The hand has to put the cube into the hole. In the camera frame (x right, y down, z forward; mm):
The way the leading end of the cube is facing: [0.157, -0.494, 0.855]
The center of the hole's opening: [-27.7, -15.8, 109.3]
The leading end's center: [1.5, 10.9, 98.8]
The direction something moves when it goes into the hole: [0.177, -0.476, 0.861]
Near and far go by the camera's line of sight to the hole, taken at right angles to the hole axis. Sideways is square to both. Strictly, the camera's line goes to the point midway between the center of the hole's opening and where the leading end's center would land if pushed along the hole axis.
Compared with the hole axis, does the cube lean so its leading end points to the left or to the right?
Left
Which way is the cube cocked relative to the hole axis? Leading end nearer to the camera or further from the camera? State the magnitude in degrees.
0 degrees
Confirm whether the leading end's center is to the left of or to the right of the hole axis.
Right
